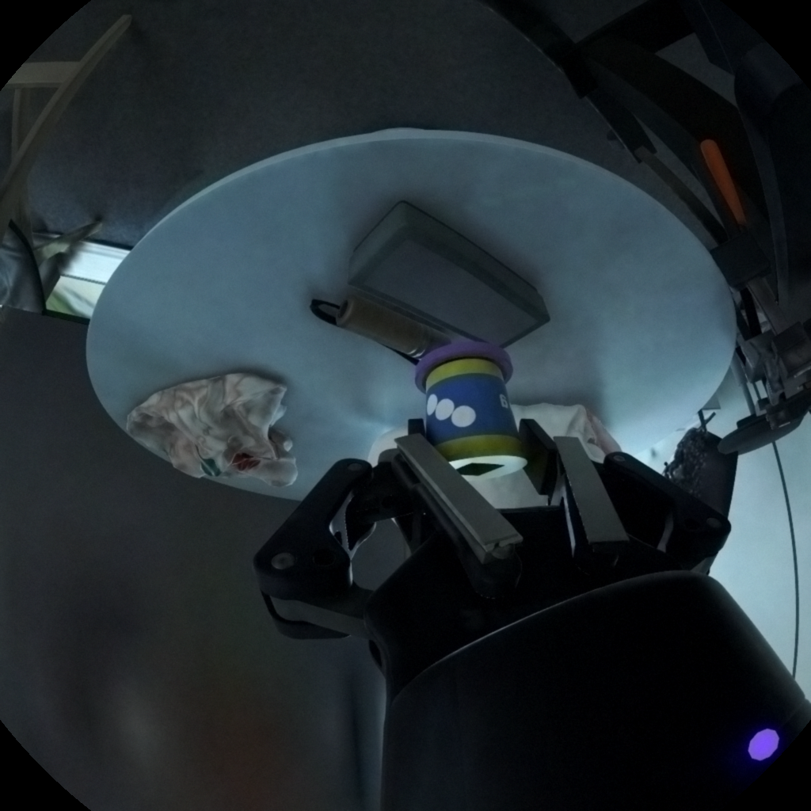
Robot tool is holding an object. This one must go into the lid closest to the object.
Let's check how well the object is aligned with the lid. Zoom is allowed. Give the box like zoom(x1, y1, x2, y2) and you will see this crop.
zoom(360, 270, 600, 510)
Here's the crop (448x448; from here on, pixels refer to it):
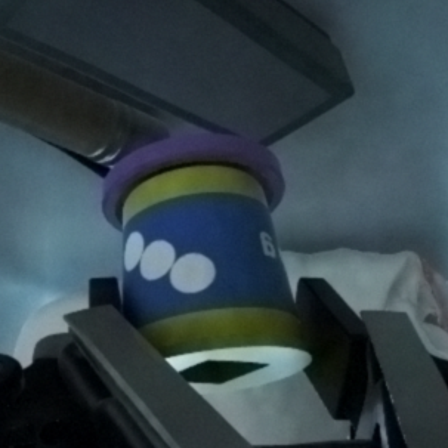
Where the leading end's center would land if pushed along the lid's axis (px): (192, 194)
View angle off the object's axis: 62 degrees
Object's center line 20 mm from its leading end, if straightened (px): (201, 269)
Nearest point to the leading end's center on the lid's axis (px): (195, 211)

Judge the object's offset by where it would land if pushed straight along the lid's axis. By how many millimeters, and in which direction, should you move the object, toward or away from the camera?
6 mm away from the camera

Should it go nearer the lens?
No
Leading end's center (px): (192, 201)
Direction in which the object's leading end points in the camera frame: [-0.05, -0.91, 0.41]
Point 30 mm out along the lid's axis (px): (206, 306)

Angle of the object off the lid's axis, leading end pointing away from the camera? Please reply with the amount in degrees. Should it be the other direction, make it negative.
-1
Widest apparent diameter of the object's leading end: 141 px
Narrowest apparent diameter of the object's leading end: 66 px
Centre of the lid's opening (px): (194, 204)
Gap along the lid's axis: 2 mm
